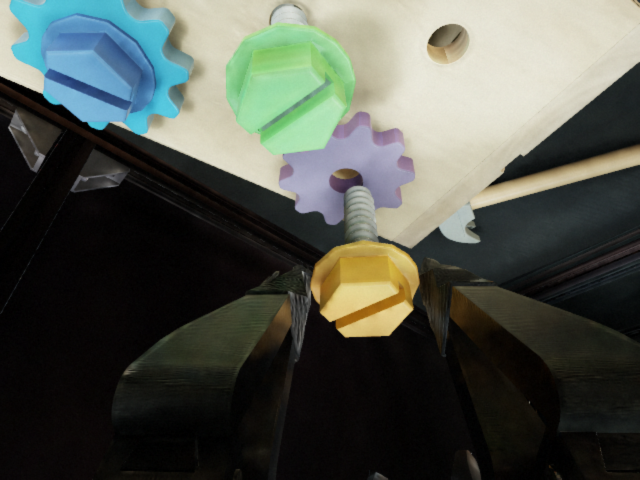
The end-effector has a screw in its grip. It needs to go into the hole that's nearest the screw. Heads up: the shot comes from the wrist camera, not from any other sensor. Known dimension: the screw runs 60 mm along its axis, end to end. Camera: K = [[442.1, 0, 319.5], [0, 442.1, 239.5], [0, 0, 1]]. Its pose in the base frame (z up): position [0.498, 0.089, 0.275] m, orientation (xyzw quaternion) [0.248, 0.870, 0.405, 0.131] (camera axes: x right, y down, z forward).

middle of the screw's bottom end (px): [357, 196]
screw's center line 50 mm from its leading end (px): [363, 287]
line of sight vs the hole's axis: 43 degrees
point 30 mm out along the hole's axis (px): [346, 239]
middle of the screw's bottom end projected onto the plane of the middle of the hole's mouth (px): [357, 187]
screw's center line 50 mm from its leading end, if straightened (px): [361, 305]
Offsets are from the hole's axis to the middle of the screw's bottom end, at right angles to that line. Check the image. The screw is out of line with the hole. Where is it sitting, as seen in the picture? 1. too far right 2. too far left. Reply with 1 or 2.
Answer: 1
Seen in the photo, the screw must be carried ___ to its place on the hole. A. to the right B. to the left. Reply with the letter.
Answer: B
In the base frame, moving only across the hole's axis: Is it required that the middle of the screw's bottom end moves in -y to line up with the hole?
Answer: yes
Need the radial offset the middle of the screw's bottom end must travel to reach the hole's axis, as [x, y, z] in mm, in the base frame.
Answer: [2.2, -5.2, 0.0]
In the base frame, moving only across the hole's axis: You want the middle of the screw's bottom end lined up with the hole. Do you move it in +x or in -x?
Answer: +x
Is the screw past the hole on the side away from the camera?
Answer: Yes
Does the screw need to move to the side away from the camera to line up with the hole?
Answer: No
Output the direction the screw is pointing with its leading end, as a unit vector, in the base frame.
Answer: [0.10, 0.16, -0.98]
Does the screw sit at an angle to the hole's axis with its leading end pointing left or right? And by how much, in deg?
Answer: left, 1 degree
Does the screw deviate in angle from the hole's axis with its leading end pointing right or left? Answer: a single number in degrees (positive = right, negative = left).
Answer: -1
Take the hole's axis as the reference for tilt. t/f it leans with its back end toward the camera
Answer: true
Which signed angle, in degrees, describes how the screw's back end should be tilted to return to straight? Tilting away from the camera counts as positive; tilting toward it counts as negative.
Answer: +11°
